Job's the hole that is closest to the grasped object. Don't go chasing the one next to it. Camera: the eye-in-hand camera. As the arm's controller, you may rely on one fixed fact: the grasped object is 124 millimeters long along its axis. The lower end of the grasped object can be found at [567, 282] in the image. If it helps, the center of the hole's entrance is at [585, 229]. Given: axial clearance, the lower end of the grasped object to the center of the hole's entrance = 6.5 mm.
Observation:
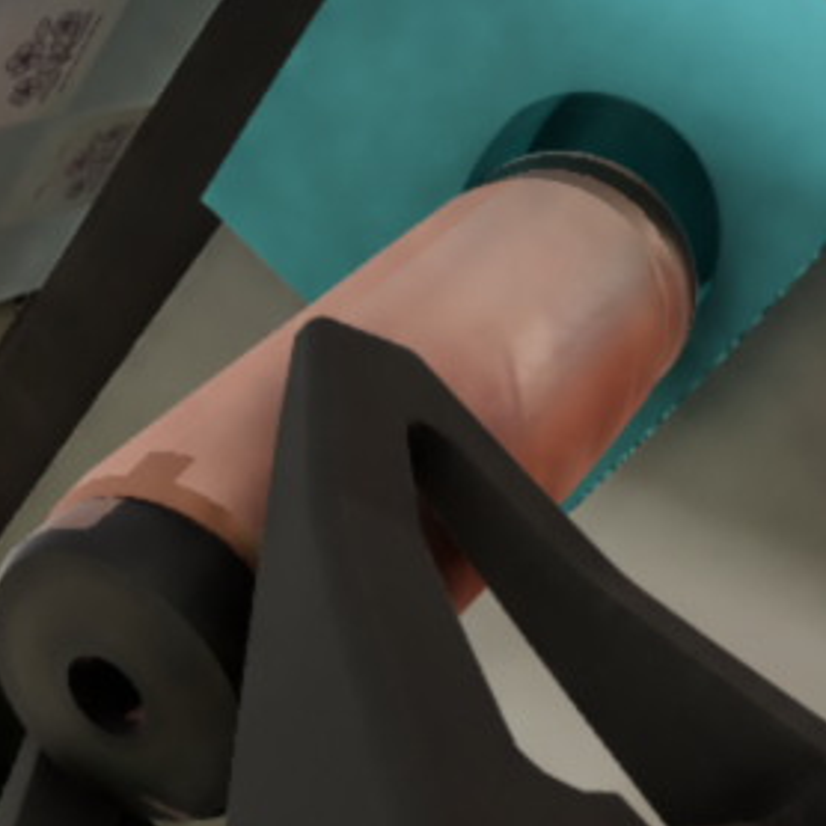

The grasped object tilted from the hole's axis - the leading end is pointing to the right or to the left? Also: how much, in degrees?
left, 1 degree

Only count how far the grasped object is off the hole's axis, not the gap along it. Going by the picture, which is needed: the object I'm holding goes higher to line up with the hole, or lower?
higher
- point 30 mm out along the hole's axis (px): [523, 279]
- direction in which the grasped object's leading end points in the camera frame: [0.43, -0.17, 0.88]
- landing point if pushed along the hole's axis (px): [579, 271]
